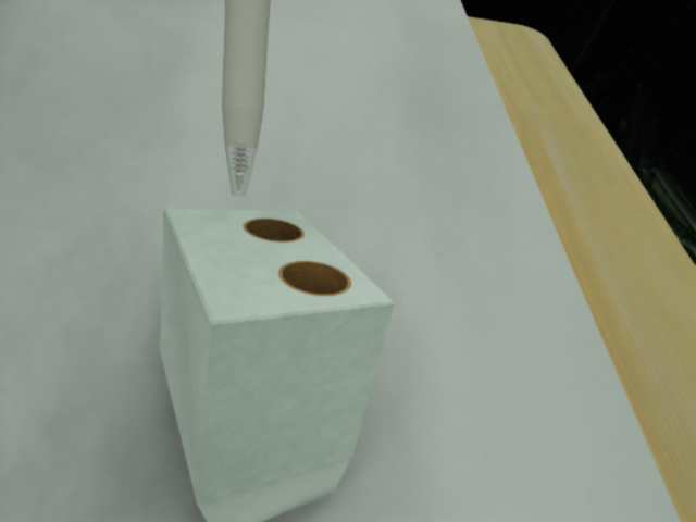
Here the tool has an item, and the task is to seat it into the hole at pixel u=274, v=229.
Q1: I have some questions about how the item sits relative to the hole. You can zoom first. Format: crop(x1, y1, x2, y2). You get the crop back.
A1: crop(130, 40, 400, 310)
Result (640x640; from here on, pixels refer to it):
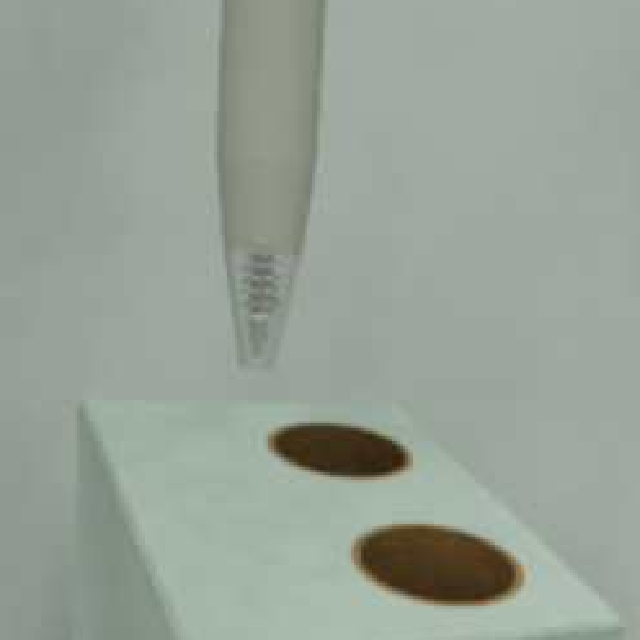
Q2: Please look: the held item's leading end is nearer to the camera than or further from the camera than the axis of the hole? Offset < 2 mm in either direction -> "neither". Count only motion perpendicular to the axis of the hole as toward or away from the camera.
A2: further
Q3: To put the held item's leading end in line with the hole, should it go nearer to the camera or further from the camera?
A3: nearer
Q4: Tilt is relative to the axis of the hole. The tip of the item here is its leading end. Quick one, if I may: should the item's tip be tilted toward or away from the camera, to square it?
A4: Away
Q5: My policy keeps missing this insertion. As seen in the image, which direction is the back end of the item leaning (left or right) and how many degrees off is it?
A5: Left, 3 degrees
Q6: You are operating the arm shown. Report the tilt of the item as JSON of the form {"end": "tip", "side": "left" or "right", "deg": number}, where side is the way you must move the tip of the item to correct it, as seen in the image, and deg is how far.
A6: {"end": "tip", "side": "left", "deg": 3}
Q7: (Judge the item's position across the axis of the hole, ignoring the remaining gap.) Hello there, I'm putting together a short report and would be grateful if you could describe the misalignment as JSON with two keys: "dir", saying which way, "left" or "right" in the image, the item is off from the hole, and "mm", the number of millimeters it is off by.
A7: {"dir": "left", "mm": 9.7}
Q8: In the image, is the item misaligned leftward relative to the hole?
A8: Yes
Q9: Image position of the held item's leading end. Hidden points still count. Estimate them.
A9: (257, 369)
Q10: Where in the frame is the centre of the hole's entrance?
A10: (340, 449)
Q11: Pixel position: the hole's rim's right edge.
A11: (405, 457)
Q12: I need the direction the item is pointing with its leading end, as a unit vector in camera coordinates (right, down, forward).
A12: [-0.11, 0.96, 0.27]
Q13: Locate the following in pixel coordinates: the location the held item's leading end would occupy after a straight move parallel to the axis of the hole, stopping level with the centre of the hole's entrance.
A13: (251, 428)
